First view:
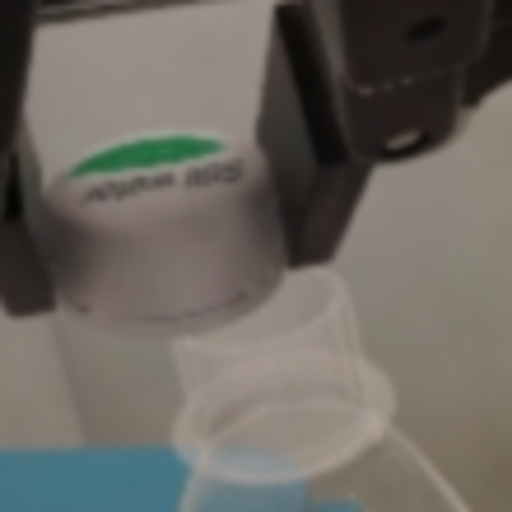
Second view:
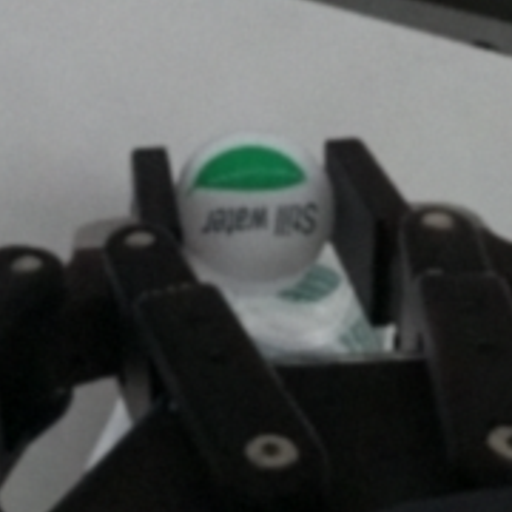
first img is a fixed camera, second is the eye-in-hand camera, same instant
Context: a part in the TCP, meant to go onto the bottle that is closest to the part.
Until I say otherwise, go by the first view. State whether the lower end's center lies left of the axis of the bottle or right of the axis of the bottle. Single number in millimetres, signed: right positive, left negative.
-10

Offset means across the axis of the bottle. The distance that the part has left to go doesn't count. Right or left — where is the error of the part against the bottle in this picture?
Left

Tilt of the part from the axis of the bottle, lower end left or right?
left

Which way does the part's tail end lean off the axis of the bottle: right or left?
right

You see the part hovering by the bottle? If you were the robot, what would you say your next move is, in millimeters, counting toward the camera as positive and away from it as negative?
+6 mm

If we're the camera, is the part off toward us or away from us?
away from us

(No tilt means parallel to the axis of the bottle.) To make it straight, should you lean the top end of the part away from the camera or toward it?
away

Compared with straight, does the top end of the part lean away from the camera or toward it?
toward
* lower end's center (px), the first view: (172, 274)
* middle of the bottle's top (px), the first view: (255, 304)
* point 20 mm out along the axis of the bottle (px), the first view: (223, 170)
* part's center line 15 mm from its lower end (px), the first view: (157, 180)
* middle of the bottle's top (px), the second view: (297, 253)
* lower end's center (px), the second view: (245, 221)
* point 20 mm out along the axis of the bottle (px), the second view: (302, 219)
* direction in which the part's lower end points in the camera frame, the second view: [0.05, 0.33, 0.94]
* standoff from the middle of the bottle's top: 5 mm
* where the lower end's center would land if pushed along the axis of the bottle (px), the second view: (245, 229)
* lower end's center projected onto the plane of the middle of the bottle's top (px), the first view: (180, 305)

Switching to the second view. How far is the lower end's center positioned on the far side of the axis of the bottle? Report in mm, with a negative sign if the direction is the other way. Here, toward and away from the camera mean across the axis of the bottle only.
4

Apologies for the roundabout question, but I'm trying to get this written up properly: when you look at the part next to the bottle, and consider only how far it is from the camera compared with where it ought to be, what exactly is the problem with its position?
It's too far from the camera
